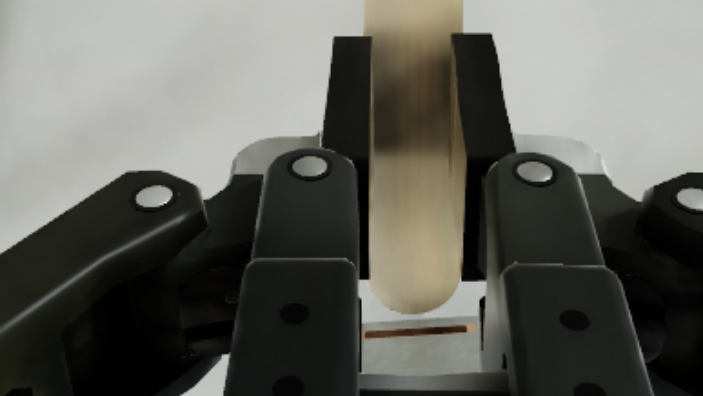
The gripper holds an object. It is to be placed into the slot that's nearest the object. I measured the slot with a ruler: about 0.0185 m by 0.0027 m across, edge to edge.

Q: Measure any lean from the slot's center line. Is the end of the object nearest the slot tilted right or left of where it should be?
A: left
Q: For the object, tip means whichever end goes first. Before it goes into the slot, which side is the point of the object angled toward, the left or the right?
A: It's angled toward the left.
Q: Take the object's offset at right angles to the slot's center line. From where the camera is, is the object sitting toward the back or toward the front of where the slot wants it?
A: back
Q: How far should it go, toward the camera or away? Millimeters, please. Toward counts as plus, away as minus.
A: +5.2 mm
